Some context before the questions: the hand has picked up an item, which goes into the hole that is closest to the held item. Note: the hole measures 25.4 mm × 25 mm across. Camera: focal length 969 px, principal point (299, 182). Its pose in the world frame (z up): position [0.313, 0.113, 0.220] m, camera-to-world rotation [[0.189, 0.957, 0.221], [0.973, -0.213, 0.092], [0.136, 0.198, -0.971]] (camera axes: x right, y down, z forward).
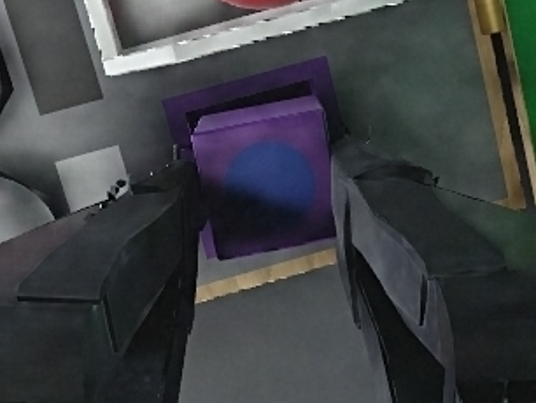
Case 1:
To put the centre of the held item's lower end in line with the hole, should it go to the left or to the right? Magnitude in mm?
0 mm
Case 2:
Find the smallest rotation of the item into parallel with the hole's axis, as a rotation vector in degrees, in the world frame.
[-6, 1, 0]
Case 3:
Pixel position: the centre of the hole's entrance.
(265, 159)
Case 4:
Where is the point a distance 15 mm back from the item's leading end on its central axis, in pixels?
(269, 178)
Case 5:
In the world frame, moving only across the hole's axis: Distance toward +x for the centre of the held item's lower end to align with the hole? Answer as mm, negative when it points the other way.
0
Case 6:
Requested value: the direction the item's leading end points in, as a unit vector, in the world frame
[0.02, 0.10, -0.99]
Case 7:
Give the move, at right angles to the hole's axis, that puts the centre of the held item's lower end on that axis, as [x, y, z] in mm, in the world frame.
[0.1, -0.2, 0.0]
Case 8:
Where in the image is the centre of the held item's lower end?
(269, 162)
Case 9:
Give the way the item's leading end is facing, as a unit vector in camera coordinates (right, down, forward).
[-0.04, -0.19, 0.98]
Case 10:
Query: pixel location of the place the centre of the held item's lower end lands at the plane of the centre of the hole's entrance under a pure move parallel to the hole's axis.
(266, 158)
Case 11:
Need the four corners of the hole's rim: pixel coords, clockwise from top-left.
(184, 112), (315, 79), (343, 203), (217, 237)
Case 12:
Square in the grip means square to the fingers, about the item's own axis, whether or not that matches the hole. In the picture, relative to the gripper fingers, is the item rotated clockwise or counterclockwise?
It's rotated counterclockwise.
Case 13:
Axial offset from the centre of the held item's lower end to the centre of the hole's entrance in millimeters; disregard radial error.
Can't tell exactly from nearly end-on: probably 0 to 13 mm. A look from the side would settle it.
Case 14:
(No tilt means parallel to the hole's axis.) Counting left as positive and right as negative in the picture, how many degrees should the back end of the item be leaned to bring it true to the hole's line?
-5.8°
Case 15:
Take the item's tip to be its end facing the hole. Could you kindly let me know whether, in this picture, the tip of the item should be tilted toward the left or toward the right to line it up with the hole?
The tip should be tilted toward the left.
